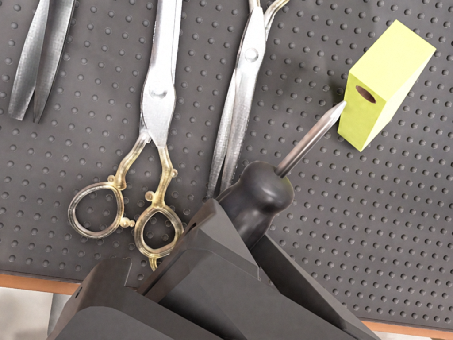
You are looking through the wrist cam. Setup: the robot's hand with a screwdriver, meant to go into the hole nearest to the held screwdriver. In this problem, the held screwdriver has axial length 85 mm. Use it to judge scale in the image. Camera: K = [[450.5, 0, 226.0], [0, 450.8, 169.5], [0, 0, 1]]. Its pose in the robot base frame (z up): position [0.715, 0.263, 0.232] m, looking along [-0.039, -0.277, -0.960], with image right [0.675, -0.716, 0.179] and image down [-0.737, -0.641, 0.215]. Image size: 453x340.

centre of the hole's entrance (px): [365, 94]
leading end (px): [345, 101]
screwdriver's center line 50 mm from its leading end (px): [258, 196]
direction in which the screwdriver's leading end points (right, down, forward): [0.60, -0.70, -0.38]
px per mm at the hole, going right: 2.9
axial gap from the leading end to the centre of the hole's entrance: 0.005 m
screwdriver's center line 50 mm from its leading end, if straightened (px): [250, 203]
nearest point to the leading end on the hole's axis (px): [355, 106]
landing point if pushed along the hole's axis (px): [355, 89]
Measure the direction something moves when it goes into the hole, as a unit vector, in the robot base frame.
[1.00, 0.00, 0.00]
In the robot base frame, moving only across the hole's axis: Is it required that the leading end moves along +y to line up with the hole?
no
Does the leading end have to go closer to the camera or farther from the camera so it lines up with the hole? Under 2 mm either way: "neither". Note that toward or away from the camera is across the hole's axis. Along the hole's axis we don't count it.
closer
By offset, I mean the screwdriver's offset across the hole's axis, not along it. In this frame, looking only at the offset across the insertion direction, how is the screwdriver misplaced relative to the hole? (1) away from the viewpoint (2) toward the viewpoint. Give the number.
1
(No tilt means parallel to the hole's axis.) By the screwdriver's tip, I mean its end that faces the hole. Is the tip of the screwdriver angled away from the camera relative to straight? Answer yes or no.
no
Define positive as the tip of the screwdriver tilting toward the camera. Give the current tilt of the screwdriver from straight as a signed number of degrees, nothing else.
20
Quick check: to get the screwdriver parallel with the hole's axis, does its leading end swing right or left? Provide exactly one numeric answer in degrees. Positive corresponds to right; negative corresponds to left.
0
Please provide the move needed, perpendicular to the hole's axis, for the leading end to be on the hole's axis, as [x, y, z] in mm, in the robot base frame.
[0.0, -2.1, 4.8]
